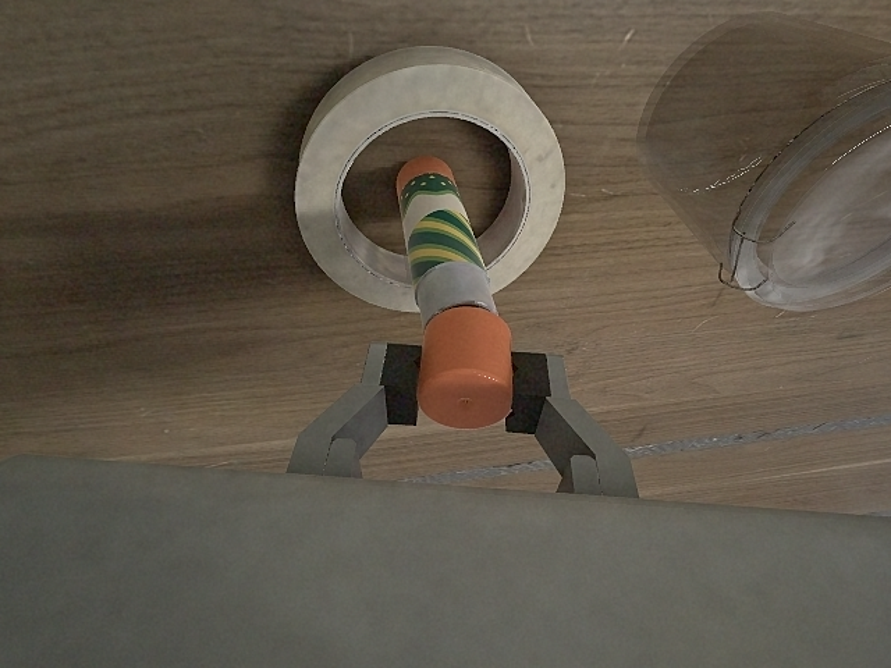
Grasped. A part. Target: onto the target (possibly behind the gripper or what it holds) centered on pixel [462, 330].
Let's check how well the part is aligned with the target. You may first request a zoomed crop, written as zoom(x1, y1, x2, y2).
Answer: zoom(360, 260, 520, 420)
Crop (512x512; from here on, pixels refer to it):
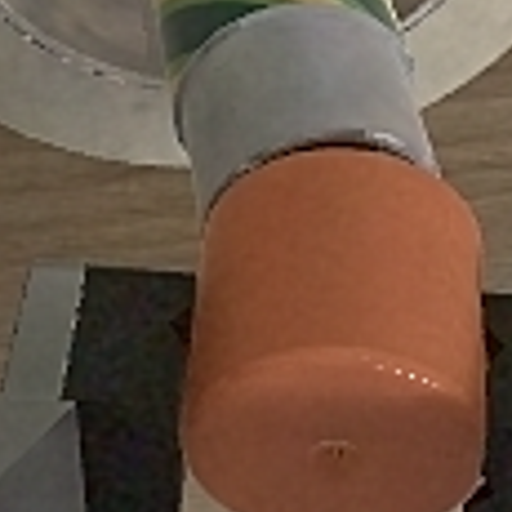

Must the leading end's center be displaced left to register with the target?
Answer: Yes
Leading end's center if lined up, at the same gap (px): (335,263)
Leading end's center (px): (341,251)
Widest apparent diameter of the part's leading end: 279 px
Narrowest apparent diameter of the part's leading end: 194 px
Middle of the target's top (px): (325,225)
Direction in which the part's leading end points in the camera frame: [0.06, -0.71, 0.70]
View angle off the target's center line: 45.9°
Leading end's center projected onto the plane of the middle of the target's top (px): (331,213)
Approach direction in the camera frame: [-0.15, -0.70, 0.70]

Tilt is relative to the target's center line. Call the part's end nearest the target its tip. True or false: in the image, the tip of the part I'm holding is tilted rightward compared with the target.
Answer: True

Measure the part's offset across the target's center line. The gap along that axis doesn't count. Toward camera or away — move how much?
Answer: 1.4 mm away from the camera.
